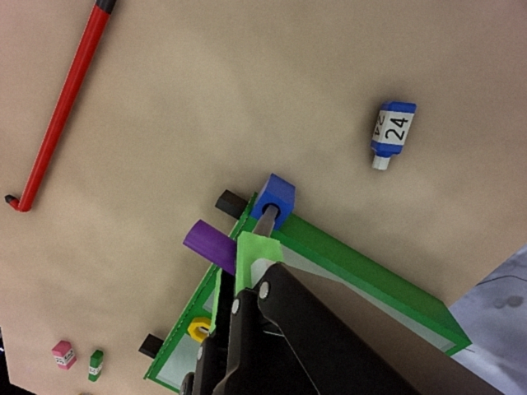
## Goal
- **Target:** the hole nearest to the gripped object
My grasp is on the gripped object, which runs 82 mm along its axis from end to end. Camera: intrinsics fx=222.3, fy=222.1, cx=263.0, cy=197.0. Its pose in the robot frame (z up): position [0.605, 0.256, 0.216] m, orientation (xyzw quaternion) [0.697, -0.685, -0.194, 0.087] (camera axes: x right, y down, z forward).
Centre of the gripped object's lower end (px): (272, 209)
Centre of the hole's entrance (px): (271, 211)
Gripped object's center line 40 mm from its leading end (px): (261, 233)
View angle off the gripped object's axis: 26°
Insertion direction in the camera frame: [0.15, -0.39, 0.91]
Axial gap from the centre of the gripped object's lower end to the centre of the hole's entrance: 1.5 mm
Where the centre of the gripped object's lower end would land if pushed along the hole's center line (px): (272, 208)

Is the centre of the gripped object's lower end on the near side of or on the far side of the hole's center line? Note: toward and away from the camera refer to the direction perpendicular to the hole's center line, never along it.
Near side

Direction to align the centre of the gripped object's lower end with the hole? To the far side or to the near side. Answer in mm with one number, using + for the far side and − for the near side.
3.2

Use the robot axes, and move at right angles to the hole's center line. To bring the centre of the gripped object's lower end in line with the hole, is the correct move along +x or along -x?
-x

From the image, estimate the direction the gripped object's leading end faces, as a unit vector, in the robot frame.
[-0.03, -0.07, -1.00]

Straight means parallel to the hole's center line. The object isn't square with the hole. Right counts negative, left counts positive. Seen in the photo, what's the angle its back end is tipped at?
4°

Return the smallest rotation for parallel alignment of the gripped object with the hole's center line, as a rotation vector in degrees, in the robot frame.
[4, -2, 0]
